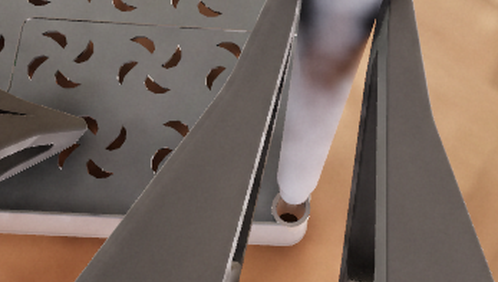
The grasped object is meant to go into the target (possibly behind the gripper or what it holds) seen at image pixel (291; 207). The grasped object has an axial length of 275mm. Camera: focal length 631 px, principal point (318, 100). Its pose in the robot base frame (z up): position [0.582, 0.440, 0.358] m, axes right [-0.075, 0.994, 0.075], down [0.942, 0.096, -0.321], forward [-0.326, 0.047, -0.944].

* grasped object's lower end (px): (294, 189)
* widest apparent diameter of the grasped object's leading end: 30 px
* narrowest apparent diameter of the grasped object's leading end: 29 px
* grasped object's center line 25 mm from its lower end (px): (298, 171)
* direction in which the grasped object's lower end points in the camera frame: [-0.10, 0.40, 0.91]
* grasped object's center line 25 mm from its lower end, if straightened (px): (297, 177)
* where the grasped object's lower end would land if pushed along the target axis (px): (293, 195)
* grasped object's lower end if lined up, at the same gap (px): (292, 202)
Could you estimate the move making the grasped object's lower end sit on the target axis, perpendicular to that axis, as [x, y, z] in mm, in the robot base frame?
[5.5, -0.5, 0.0]
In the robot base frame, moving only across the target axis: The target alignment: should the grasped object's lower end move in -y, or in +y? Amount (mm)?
1 mm -y
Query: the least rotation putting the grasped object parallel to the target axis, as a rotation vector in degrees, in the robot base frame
[1, 5, 0]
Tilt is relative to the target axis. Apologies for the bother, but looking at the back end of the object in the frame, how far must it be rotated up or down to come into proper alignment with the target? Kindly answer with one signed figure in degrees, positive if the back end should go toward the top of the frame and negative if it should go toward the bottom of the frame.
-5°
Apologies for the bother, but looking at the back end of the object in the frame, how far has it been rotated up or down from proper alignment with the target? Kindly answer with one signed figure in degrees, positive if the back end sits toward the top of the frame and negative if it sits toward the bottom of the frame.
+5°
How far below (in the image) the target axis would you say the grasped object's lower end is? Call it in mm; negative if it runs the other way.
-5
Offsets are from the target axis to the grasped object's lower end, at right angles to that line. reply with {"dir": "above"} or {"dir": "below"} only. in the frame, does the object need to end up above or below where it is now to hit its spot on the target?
{"dir": "below"}
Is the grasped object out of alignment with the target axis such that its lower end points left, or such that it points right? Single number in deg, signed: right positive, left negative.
-1
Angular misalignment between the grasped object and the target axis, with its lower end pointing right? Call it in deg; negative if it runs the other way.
-1
